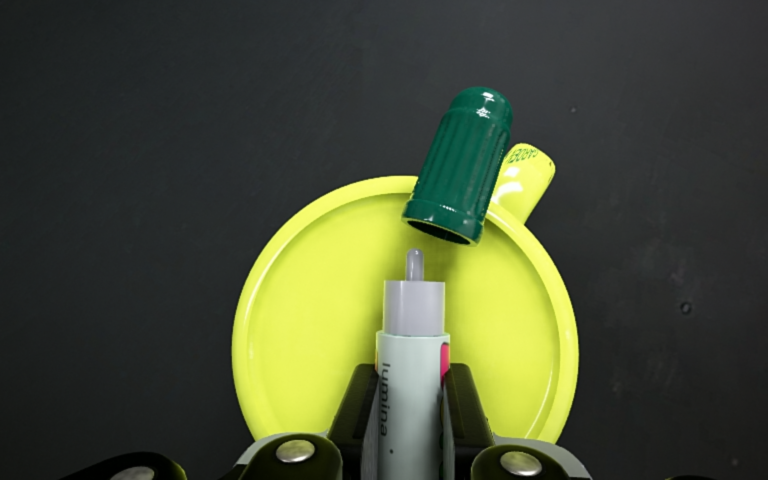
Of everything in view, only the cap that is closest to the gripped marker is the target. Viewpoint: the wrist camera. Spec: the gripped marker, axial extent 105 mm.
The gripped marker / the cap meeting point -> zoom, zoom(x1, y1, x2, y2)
zoom(170, 110, 540, 480)
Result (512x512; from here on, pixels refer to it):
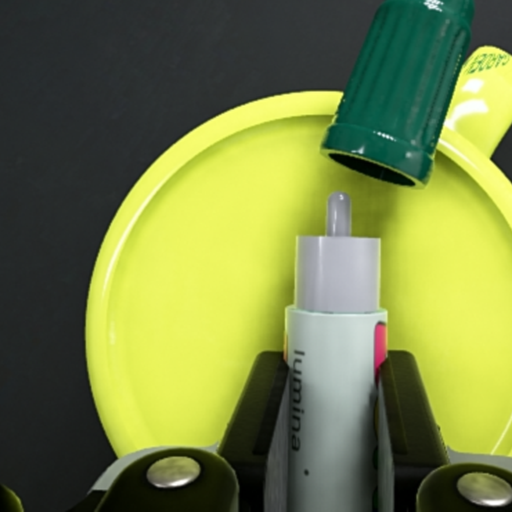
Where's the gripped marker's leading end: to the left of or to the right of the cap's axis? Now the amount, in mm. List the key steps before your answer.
Leading end at (339,190), cap at (371,169)
Gap along the axis ≈ 4.9 mm
Pushed straight in, it lands at (349,162)
Its miss has a component of 23.1 px to the left
Scale that way ≈ 6.17 px/mm
Offset = 23.1 / 6.17 = 3.7 mm
=> 3.7 mm left
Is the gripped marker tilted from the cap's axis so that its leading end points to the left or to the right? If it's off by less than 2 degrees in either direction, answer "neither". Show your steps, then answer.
Leading end at (339,190)
30 mm back along its center line: (336,380)
If it were straight, that would be at (275,368)
The difference has a component of 61.8 px to the right
At about 6.4 px/mm, that's 61.8 / 6.4 = 9.7 mm
Its tail end leans asin(9.7 / 30) = 19° that way, so its leading end points to the left
=> left
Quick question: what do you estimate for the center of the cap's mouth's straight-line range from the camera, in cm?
9.6 cm
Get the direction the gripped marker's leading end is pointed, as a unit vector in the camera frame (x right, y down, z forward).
[0.02, -0.99, 0.11]
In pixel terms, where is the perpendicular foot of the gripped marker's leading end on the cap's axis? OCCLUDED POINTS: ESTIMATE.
(361,198)
